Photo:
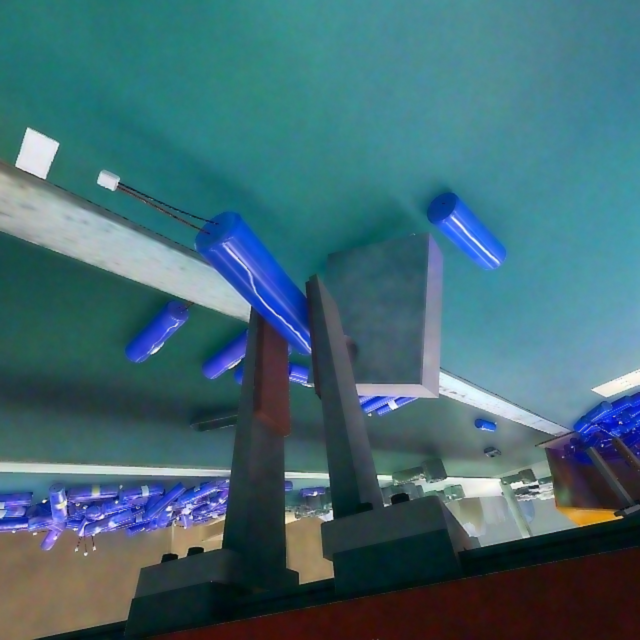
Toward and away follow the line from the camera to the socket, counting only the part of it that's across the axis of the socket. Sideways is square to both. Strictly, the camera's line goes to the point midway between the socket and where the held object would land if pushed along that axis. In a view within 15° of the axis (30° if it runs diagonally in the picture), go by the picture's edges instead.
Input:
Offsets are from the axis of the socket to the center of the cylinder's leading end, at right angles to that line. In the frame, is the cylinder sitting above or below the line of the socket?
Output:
Below
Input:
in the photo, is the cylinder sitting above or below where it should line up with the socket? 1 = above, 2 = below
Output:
2
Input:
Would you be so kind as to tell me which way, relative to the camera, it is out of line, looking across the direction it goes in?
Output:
Toward the camera
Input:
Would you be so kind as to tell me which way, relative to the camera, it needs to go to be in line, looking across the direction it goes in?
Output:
Away from the camera
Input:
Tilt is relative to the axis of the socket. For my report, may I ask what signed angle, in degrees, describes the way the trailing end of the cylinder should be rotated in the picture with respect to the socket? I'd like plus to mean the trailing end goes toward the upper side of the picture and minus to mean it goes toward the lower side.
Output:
-11°
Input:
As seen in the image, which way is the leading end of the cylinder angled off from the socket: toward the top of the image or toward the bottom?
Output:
bottom
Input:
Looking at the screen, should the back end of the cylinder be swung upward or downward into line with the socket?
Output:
downward
